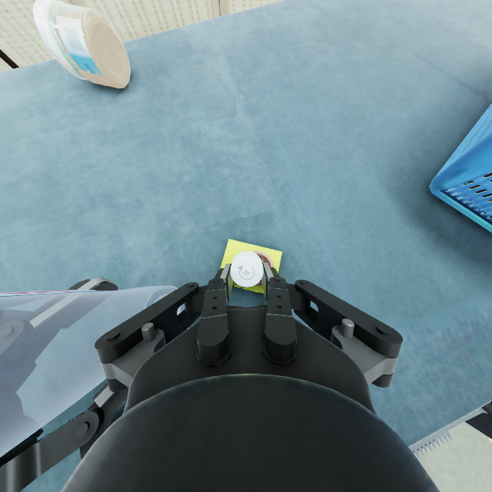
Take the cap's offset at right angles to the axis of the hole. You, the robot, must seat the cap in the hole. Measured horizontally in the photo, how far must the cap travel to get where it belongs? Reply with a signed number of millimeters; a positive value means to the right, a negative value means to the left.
+10.8 mm

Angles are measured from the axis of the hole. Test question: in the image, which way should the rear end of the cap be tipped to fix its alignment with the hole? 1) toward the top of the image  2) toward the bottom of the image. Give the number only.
1

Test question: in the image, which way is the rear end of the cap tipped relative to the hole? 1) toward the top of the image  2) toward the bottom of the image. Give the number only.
2

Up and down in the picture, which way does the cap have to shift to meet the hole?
Down
